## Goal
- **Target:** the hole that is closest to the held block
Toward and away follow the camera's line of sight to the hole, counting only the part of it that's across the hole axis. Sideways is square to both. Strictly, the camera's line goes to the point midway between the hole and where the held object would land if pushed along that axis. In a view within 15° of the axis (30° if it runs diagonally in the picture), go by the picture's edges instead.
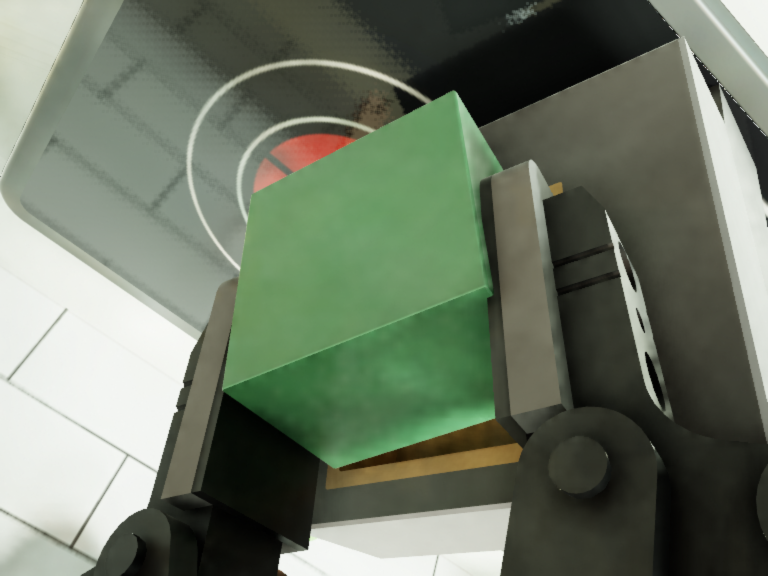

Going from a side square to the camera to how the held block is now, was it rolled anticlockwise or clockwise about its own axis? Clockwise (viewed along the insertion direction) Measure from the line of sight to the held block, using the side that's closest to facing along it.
clockwise

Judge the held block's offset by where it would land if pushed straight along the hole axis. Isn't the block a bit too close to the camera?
Yes

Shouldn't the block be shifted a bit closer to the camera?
No

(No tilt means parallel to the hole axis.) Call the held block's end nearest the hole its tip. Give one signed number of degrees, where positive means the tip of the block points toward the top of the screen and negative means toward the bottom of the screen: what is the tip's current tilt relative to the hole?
-8

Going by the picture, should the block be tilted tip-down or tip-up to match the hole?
tip-up

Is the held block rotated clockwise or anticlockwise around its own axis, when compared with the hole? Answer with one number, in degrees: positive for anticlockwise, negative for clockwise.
10

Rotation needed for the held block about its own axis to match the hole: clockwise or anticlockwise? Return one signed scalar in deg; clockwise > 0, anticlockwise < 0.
10

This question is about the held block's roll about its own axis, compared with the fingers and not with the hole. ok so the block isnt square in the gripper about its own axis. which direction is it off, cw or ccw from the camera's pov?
ccw

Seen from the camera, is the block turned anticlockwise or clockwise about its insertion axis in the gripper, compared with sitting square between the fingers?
Anticlockwise

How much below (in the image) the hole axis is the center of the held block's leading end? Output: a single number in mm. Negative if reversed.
0.1

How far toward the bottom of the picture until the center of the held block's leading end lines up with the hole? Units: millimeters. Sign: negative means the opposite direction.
-0.1
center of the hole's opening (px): [443, 336]
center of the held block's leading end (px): [433, 329]
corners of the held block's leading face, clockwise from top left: [338, 283], [524, 203], [569, 396], [334, 470]
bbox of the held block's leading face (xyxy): [334, 203, 569, 470]
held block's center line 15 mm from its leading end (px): [385, 276]
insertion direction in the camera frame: [0.60, 0.45, 0.66]
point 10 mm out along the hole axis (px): [408, 310]
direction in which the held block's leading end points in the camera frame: [0.51, 0.56, 0.65]
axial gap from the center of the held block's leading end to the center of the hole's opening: 5.1 mm
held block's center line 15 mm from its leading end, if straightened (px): [376, 287]
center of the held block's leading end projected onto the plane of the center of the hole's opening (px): [451, 342]
